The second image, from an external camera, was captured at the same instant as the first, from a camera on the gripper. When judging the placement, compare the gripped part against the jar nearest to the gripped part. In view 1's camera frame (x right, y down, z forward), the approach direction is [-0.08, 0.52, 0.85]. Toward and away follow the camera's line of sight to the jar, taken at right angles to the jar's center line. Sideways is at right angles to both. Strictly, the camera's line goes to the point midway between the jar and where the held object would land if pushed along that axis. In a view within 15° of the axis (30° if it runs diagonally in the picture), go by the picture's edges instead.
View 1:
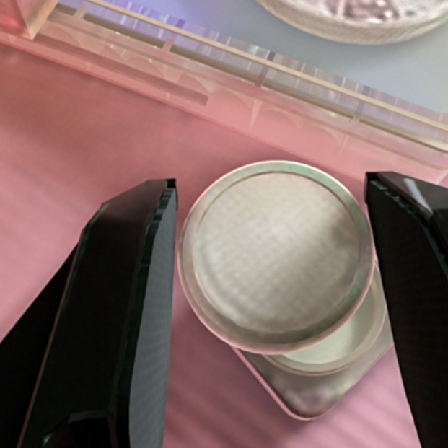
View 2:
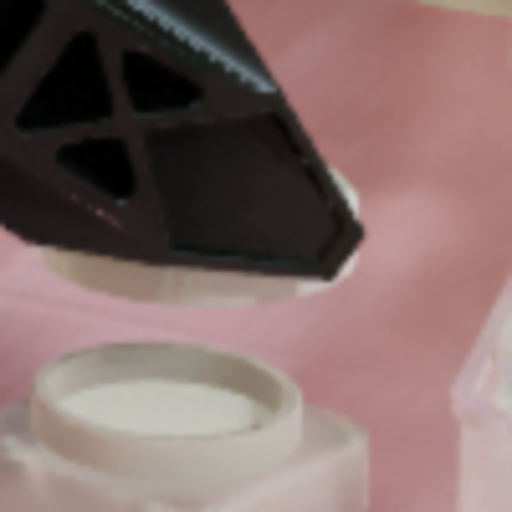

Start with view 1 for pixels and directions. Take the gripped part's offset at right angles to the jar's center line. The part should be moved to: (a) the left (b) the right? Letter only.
b

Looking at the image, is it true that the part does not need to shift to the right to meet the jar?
No

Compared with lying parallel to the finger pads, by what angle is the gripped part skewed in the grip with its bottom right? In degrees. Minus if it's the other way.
0

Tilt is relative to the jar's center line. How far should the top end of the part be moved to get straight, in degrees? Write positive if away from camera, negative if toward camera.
+2°

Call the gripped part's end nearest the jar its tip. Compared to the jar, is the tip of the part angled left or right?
Right.

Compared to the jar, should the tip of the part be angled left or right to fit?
Left.
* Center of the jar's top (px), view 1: (314, 295)
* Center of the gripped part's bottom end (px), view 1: (275, 258)
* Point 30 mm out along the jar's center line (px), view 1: (347, 246)
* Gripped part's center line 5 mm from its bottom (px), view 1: (277, 249)
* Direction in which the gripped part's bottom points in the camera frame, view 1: [-0.04, 0.51, 0.86]
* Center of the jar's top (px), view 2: (167, 389)
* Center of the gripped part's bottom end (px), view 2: (195, 253)
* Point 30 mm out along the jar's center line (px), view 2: (178, 85)
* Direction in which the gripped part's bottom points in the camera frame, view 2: [-0.01, 0.95, 0.31]
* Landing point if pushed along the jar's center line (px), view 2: (192, 356)
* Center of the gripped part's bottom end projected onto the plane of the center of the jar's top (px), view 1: (269, 274)
